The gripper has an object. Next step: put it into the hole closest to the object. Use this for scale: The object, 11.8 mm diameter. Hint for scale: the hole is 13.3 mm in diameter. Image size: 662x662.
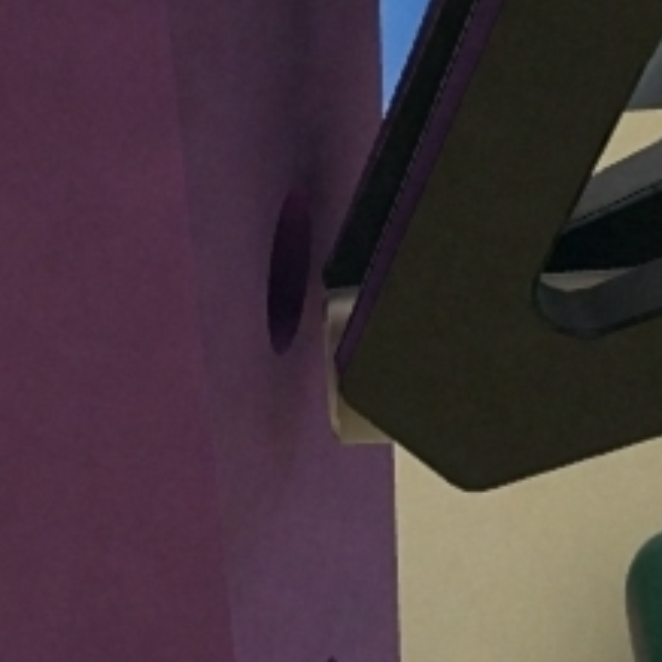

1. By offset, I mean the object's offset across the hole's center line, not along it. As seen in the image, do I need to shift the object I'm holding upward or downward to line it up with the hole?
upward
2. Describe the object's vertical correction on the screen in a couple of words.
Move it up
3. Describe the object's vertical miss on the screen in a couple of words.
Too far down
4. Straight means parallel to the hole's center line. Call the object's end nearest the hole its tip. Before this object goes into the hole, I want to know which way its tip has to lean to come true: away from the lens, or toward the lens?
Away from the lens
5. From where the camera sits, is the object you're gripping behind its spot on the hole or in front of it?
Behind
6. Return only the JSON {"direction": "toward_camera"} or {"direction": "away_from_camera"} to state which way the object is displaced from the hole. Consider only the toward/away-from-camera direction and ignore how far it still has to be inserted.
{"direction": "away_from_camera"}
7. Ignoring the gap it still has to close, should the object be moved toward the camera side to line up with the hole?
Yes
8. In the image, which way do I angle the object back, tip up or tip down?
Tip up
